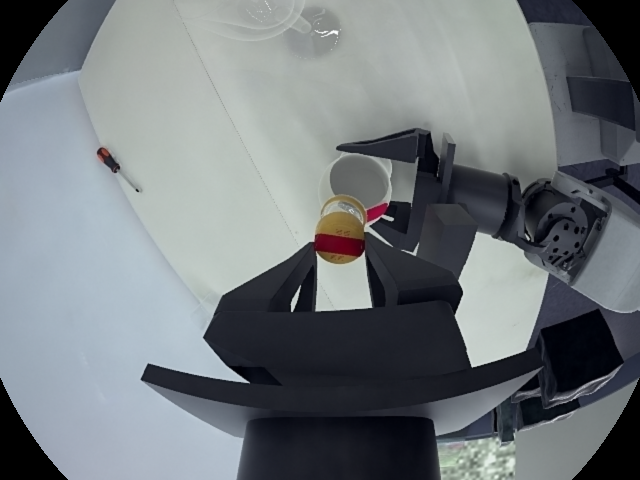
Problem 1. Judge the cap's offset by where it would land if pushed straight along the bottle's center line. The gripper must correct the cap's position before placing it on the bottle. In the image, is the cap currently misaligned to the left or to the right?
To the right
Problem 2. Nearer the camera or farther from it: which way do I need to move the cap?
Farther from it.
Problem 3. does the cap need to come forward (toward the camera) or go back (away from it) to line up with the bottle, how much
back, 1.1 mm
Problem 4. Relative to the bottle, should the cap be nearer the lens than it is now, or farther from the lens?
Farther
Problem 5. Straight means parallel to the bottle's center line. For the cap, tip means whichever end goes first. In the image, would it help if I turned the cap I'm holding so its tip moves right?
Yes
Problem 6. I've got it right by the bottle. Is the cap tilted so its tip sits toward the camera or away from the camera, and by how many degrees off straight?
Tip away from the camera, 4°
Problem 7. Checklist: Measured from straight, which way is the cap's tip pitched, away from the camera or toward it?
The tip is pitched 4° away from the camera.
